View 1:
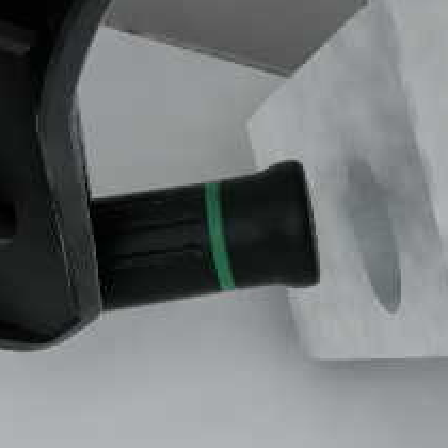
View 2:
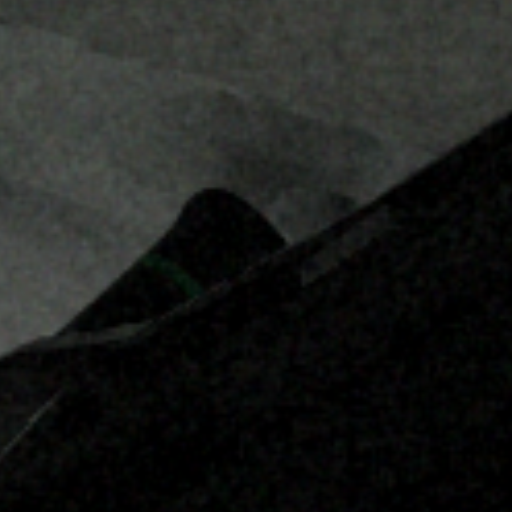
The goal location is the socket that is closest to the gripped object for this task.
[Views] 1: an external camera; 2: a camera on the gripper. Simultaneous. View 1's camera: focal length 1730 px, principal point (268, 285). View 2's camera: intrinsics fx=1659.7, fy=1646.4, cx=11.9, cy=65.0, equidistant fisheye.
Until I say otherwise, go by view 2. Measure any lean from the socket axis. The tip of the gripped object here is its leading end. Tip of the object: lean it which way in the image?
Left
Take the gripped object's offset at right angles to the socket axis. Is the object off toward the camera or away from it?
away
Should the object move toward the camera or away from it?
toward
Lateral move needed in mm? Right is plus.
11.0 mm
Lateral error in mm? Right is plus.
-11.0 mm
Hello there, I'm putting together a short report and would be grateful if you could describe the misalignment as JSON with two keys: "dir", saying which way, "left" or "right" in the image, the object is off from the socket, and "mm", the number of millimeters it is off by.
{"dir": "left", "mm": 11.0}
